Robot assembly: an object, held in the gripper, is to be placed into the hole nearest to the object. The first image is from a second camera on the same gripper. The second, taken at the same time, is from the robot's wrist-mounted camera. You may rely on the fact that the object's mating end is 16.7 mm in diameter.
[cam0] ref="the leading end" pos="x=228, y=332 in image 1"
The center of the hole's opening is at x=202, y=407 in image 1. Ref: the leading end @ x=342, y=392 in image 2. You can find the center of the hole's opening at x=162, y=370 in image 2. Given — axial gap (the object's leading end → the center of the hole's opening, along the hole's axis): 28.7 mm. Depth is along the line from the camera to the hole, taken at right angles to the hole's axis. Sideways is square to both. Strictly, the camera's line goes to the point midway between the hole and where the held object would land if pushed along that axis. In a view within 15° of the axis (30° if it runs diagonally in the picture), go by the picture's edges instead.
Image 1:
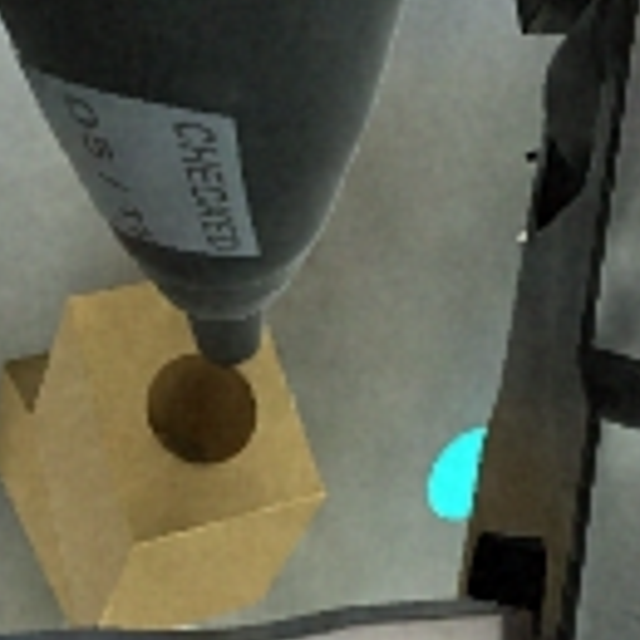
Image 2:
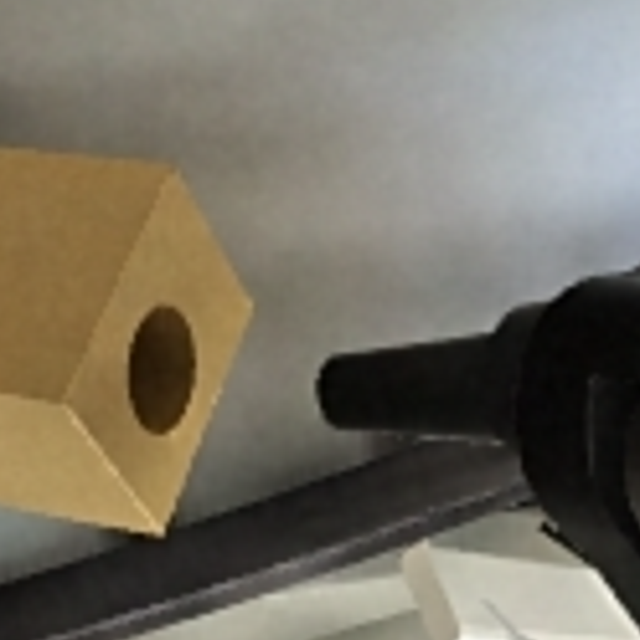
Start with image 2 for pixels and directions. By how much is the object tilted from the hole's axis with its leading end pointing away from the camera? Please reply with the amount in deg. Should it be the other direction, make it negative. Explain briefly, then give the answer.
If it were straight, the object would be seen about 65° from end-on
It's seen about 50° from end-on
Its rear end leans 65 - 50 = 15° toward the camera, so its leading end points away from the camera
Answer: +15
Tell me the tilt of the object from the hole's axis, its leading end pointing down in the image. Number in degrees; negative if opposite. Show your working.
Leading end at x=342, y=392
10 mm back along its center line: x=404, y=391
If it were straight, that would be at x=415, y=400
The difference has a component of 7.9 px up in the image
At about 7.79 px/mm, that's 7.9 / 7.79 = 1.0 mm
Its rear end leans asin(1.0 / 10) = 6° that way, so its leading end points down in the image
Answer: +6
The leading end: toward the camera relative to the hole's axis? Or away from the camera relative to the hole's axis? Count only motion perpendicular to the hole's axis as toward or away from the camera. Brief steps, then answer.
Image 2: leading end at x=342, y=392, hole at x=162, y=370
Image 1: leading end at x=228, y=332, hole at x=202, y=407
Let g be the gap along the axis, d the offset away from image 2's camera, and s the offset downward in image 2
s ≈ 0.1 mm
In image 2 it looks 22.8 mm out along the axis: 0.86 g + 0.5 d = 22.8
In image 1 it looks 10.6 mm out along the axis: 0.49 g + 0.84 d - 0.25 s = 10.6
Solving: g = 29.0 mm, d = -4.3 mm
Answer: Toward
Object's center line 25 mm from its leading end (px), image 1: x=224, y=260
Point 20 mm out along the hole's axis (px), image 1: x=231, y=343
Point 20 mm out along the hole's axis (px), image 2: x=294, y=386
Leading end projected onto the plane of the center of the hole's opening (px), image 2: x=147, y=368
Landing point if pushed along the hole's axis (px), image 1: x=186, y=425
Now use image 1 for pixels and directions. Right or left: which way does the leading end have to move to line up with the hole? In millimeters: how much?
Right, 1.0 mm
